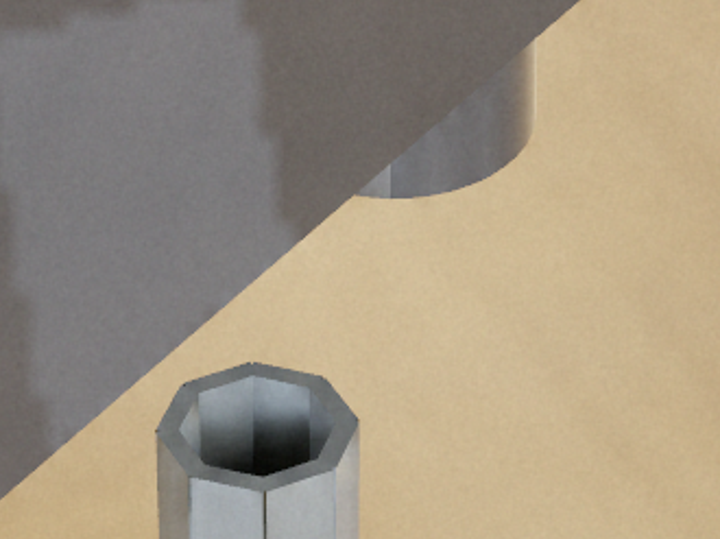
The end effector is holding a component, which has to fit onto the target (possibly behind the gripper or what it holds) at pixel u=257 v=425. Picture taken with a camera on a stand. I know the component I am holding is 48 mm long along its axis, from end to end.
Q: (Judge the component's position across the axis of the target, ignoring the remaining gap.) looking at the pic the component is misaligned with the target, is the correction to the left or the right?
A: to the left
